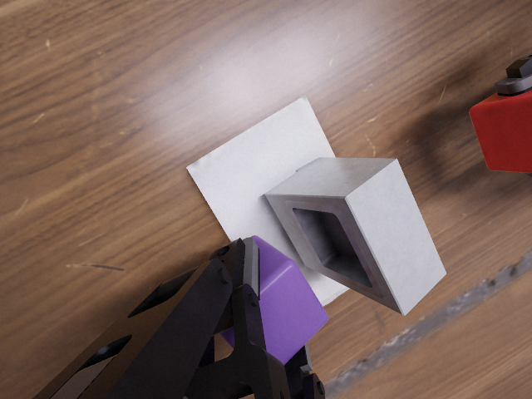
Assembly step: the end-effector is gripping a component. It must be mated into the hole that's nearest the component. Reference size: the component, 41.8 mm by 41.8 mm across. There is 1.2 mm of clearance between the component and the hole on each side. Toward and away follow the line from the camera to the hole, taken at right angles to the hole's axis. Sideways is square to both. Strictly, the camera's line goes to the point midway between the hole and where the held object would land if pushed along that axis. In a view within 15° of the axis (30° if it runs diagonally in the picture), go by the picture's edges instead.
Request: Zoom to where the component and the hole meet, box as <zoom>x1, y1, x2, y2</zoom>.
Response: <zoom>180, 110, 450, 380</zoom>
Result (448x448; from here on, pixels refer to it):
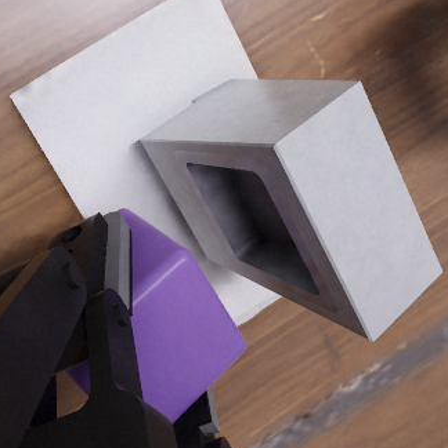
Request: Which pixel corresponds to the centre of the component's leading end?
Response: (183, 270)
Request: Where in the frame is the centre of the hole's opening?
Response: (246, 223)
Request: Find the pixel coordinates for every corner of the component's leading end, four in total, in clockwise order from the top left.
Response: (124, 203), (191, 248), (251, 346), (178, 285)
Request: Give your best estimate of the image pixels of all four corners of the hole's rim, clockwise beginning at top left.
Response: (183, 162), (257, 171), (322, 298), (237, 259)
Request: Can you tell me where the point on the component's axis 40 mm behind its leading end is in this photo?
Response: (80, 362)
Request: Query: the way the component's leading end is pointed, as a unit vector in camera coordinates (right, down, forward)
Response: [0.76, -0.59, 0.27]
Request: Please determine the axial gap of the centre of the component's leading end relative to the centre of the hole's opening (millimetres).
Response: 25.8 mm
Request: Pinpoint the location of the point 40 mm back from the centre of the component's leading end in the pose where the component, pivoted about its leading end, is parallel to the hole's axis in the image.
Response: (75, 355)
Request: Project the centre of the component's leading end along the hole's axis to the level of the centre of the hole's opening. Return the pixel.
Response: (244, 221)
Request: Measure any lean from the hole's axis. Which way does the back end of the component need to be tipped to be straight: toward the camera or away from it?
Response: The back end needs to be tipped toward the camera.
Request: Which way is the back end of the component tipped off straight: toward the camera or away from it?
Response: The back end is tipped away from the camera.
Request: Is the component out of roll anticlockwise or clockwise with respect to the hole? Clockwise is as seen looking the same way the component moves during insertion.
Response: Clockwise
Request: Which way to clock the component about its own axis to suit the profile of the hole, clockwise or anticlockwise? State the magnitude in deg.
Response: Anticlockwise, 10 degrees
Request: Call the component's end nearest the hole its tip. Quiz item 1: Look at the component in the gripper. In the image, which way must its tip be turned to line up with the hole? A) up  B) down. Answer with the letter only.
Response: B
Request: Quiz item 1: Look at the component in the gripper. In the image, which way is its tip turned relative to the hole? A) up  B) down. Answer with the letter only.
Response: A
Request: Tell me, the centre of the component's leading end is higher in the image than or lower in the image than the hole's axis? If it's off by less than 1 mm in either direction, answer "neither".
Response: neither
